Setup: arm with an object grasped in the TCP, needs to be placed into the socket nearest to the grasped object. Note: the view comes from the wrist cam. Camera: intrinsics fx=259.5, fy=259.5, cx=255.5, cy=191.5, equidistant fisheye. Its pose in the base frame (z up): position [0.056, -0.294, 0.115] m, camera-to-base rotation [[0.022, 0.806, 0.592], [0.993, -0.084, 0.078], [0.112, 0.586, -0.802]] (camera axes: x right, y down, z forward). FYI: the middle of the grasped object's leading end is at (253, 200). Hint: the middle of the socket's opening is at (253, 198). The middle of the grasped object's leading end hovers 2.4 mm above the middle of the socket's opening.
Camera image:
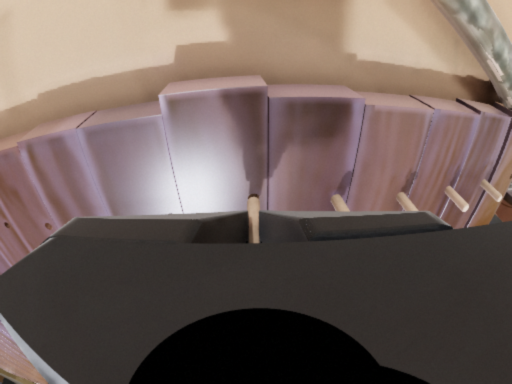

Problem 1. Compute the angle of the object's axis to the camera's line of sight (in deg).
44°

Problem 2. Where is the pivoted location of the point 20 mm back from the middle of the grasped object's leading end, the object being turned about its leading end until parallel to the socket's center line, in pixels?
(258, 232)

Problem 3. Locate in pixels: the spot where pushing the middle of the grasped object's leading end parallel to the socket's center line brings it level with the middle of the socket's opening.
(252, 197)

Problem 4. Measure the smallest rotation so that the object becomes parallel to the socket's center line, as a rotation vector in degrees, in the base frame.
[-6, -5, 0]

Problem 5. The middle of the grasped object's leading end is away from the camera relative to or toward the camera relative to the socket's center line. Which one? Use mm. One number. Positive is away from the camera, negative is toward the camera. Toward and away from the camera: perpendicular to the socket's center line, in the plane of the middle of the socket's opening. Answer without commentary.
-1

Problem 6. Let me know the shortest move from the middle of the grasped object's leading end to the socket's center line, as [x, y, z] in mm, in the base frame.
[0.6, 0.3, 0.0]

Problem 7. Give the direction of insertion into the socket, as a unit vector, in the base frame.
[0.00, 0.00, -1.00]

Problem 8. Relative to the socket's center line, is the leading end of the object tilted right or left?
Right

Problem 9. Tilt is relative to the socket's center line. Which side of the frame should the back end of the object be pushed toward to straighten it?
Right
